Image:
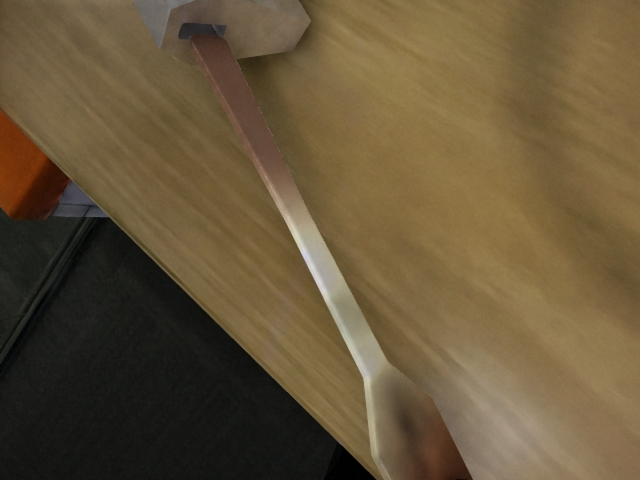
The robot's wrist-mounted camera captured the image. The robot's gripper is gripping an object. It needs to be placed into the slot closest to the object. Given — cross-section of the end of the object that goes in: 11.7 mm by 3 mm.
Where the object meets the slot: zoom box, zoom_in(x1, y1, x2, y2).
zoom_in(140, 20, 300, 180)
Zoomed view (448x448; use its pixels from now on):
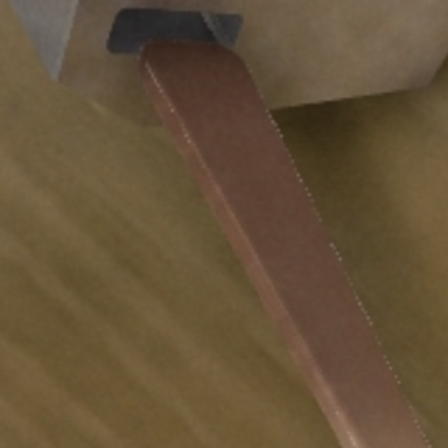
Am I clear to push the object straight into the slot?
Not yet. Tilt the object's back end 2° right, pivoting on its leading end. Shift the object 1 mm towards the camera. Then push it straight in.
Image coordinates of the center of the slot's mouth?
[176, 33]
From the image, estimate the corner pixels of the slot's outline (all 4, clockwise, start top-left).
[117, 6], [246, 14], [228, 57], [103, 53]
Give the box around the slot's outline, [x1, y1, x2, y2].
[103, 6, 246, 57]
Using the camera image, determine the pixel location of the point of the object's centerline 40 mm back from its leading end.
[353, 381]
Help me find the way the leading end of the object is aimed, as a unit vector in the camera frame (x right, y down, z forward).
[-0.46, -0.88, 0.12]
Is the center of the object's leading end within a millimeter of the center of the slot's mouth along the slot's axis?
yes
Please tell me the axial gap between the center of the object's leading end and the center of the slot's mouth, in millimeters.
0 mm
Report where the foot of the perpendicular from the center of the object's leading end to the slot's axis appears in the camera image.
[179, 37]
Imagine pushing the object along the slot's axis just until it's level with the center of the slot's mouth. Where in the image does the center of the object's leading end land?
[180, 44]
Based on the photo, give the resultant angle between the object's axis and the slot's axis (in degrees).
3°
